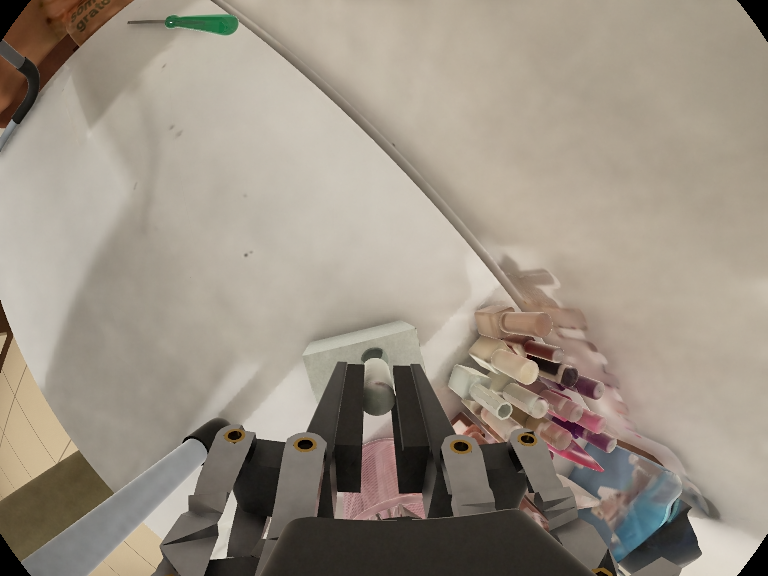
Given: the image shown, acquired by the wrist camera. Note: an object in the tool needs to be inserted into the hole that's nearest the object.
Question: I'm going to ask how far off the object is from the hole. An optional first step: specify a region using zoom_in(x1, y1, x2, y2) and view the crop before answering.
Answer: zoom_in(320, 300, 420, 400)
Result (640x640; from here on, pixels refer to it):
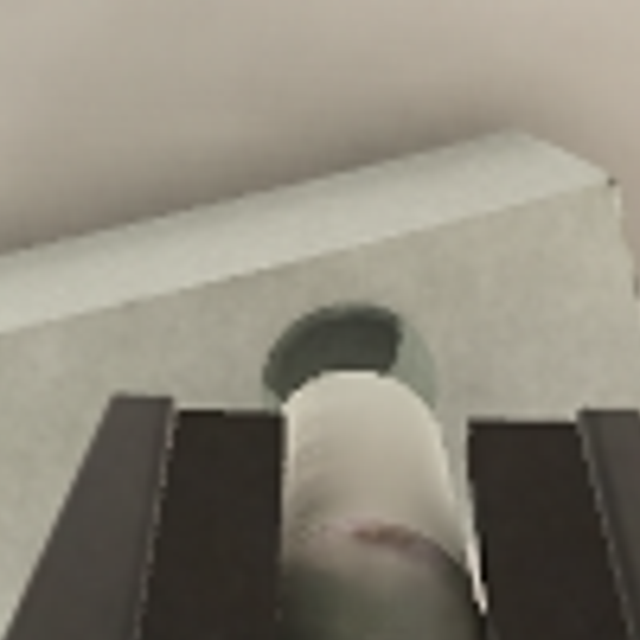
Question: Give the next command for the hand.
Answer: Tilt the object's rear end 4° right, pivoting on its leading end. Shift the object 2 mm right. Then guide it straight in.
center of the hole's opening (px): x=350, y=389
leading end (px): x=354, y=451
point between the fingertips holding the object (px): x=372, y=567
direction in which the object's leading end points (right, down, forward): [-0.06, 0.02, 1.00]
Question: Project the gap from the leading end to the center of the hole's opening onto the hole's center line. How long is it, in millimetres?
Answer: Unclear when looking along the axis: about 9 to 29 mm. A look from the side would settle it.
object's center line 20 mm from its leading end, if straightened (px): x=383, y=515
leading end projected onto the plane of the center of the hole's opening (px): x=328, y=392
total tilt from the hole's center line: 4°
